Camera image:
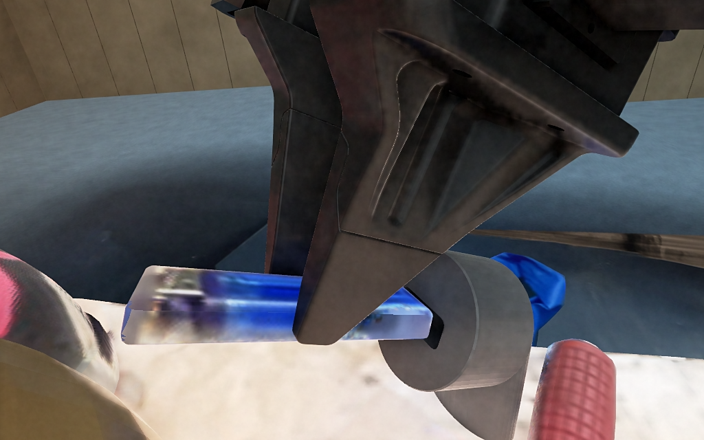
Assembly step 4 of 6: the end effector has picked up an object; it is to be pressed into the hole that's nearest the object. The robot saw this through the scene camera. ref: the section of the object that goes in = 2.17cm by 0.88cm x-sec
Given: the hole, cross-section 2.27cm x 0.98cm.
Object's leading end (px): x=414, y=309
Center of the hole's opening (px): x=419, y=316
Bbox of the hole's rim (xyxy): [397, 287, 443, 348]
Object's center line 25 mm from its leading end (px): x=347, y=307
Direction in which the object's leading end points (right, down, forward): [0.85, 0.13, 0.51]
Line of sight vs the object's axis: 50°
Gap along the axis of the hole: 2.1 mm
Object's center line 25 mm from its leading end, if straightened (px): x=351, y=305
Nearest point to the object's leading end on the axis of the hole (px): x=414, y=316
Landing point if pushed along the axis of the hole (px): x=418, y=309

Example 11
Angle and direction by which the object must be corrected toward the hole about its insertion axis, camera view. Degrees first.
4° clockwise

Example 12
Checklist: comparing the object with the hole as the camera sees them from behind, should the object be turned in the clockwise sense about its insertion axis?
Yes

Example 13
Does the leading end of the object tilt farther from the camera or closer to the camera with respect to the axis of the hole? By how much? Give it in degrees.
5° closer

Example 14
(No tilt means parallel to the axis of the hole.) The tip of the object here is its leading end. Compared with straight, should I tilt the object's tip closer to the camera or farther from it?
Farther from the camera.

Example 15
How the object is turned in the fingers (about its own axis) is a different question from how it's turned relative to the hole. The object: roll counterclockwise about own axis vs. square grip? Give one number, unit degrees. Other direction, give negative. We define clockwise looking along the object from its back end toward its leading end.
2

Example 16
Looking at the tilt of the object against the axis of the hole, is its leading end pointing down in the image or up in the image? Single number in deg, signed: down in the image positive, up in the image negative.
-1
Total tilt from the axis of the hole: 5°
